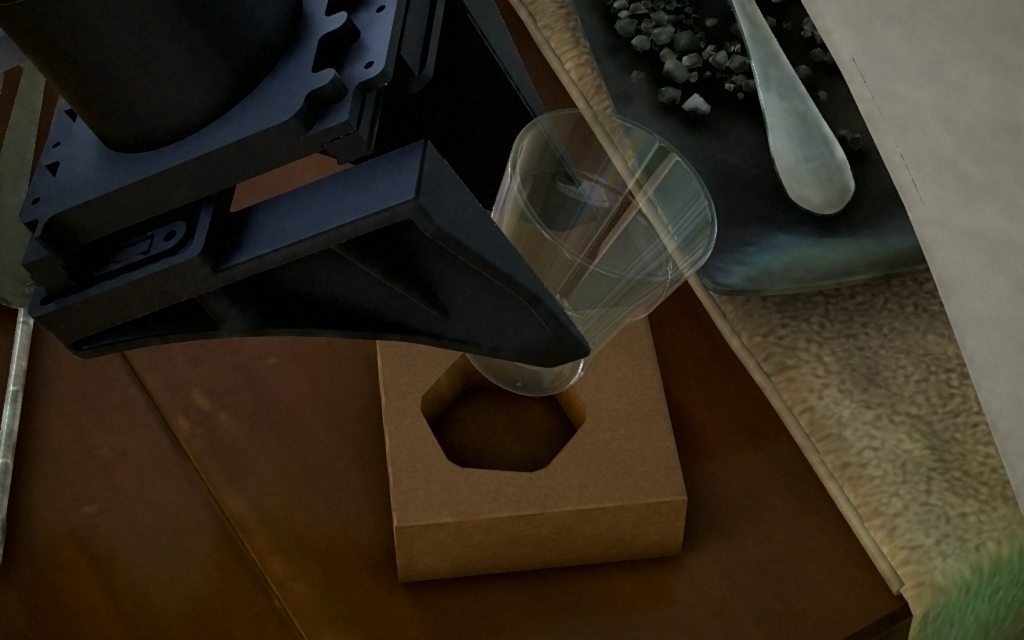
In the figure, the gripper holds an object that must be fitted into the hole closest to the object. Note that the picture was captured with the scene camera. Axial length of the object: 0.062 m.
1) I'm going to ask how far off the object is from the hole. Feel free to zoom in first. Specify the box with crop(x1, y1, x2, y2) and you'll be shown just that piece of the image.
crop(210, 110, 730, 630)
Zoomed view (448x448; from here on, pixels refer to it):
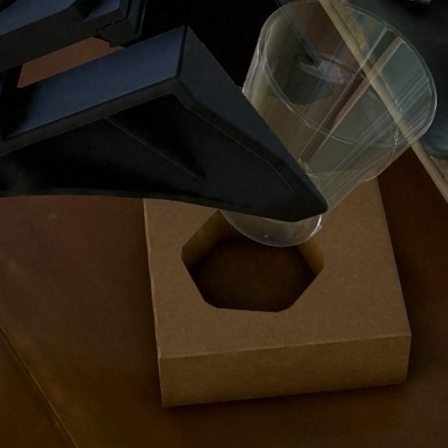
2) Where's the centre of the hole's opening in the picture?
(252, 257)
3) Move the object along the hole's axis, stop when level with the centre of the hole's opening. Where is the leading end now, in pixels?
(265, 267)
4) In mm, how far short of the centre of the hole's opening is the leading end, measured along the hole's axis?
32.8 mm
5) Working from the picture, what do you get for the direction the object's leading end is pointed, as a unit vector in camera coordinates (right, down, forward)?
[-0.37, 0.59, 0.72]
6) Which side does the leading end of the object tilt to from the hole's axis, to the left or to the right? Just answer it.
left
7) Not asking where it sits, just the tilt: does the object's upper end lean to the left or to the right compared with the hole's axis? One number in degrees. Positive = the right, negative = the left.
22
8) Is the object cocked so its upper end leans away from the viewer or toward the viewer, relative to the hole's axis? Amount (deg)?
toward, 1 degree
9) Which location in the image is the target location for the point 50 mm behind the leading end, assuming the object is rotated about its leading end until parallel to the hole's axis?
(267, 85)
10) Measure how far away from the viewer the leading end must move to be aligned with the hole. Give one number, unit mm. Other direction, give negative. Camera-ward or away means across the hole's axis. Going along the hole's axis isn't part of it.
3.8
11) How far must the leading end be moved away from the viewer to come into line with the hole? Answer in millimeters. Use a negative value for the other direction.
3.8
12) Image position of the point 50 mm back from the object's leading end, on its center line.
(332, 97)
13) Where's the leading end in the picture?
(266, 200)
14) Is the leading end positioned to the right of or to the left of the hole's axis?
right
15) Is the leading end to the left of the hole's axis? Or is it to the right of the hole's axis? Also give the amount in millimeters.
right, 4.2 mm
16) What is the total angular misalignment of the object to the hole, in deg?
22 degrees
